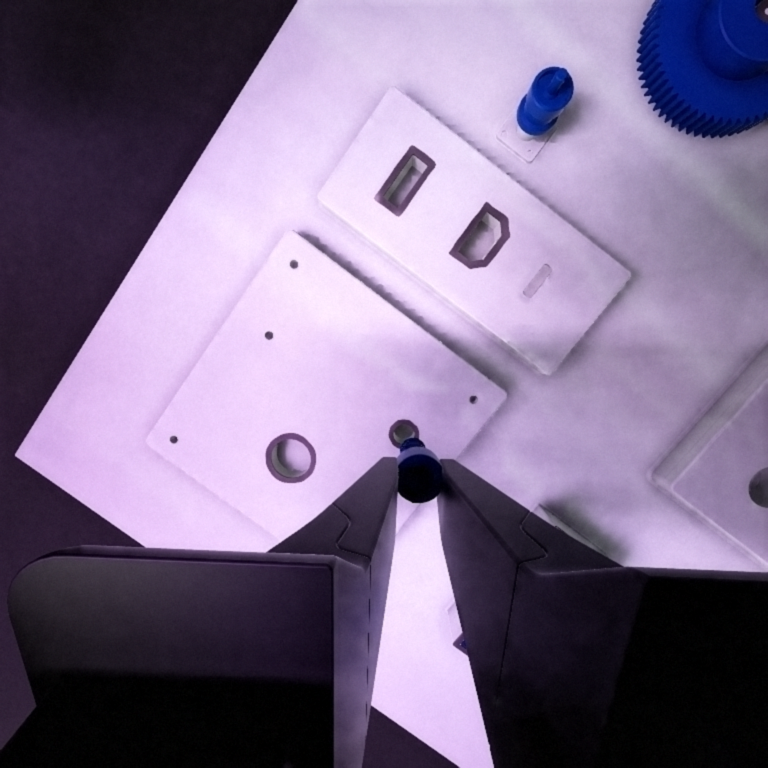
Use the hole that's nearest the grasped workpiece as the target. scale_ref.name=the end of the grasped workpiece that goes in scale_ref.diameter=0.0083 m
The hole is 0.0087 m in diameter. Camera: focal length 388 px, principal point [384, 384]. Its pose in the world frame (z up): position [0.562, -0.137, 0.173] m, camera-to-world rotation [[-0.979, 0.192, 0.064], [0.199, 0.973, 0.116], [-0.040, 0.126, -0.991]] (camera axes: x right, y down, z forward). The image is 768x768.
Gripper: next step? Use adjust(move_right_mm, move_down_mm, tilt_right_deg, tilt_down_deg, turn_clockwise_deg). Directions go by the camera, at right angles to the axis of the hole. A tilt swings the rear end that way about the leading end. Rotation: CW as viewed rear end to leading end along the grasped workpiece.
adjust(-2.4, 4.1, -2, 2, 0)

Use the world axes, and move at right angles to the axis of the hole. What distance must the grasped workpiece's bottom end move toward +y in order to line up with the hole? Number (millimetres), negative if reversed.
+3.5

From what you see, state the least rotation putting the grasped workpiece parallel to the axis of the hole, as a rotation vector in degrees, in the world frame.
[-1, 2, 0]

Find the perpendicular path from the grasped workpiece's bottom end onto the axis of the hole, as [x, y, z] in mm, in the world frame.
[3.2, 3.5, 0.0]

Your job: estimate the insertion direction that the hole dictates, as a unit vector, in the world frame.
[0.00, 0.00, -1.00]
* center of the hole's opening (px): [404, 434]
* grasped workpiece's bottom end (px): [412, 449]
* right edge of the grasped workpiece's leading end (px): [425, 449]
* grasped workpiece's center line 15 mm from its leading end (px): [415, 463]
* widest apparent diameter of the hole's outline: 21 px
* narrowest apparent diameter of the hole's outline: 21 px
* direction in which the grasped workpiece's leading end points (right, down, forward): [0.01, -0.10, 1.00]

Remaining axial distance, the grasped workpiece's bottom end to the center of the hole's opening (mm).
Unclear from nearly end-on: probably 31 to 48 mm. A look from the side would settle it.
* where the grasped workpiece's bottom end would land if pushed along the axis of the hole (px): [409, 425]
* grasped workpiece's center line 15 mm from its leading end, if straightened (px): [414, 465]
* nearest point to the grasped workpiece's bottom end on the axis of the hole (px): [405, 461]
